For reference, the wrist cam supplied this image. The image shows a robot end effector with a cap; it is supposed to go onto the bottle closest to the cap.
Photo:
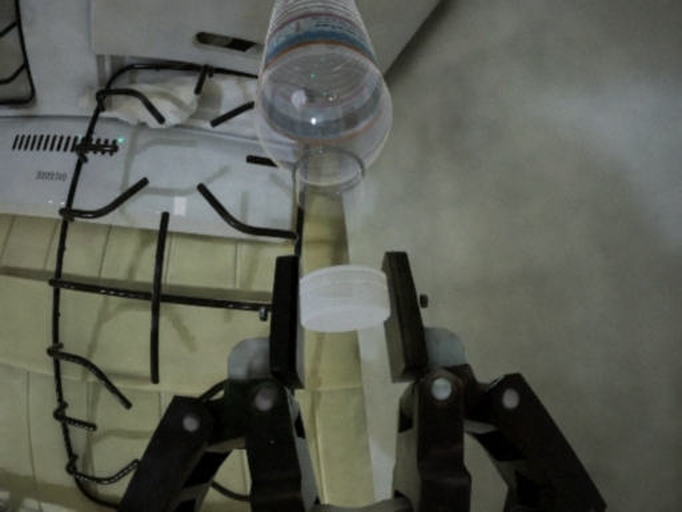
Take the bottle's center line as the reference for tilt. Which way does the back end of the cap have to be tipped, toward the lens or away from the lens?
Away from the lens

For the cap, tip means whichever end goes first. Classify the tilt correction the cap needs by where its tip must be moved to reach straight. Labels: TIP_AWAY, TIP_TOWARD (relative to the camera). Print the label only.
TIP_TOWARD

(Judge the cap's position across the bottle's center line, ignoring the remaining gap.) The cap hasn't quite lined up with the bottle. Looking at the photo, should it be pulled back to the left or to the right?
It should be pulled back to the left.

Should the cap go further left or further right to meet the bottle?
left

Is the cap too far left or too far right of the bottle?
right
